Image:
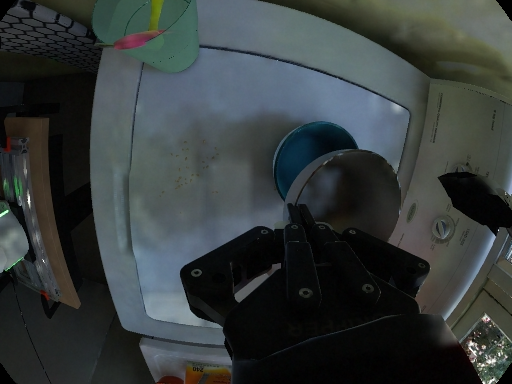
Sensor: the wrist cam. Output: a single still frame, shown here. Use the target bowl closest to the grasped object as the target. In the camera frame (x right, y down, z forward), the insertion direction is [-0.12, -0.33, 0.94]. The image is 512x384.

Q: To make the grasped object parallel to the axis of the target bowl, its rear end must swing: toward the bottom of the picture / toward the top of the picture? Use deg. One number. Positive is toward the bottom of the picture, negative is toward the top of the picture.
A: 4

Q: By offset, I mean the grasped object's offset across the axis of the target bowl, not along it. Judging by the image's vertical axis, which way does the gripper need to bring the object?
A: Up

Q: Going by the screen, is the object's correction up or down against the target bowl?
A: The correction is up on the screen.

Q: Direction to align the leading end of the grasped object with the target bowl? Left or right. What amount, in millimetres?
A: 5.4 mm right

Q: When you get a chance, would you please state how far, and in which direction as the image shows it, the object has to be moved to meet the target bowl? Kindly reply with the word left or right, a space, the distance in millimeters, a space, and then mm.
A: right 5.4 mm

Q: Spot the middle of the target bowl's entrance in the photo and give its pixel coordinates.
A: (321, 170)

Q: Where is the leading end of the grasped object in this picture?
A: (325, 197)

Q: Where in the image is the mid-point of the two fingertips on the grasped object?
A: (294, 214)

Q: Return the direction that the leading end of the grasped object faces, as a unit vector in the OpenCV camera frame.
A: [-0.12, -0.27, 0.96]

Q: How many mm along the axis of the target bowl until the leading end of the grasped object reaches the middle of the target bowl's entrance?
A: Can't tell exactly from this far: about 15 to 42 mm. A closer look would help.

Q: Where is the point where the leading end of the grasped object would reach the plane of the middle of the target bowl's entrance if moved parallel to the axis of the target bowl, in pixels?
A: (316, 189)

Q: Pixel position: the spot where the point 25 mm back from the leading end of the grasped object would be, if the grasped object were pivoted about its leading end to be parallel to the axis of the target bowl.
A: (335, 206)
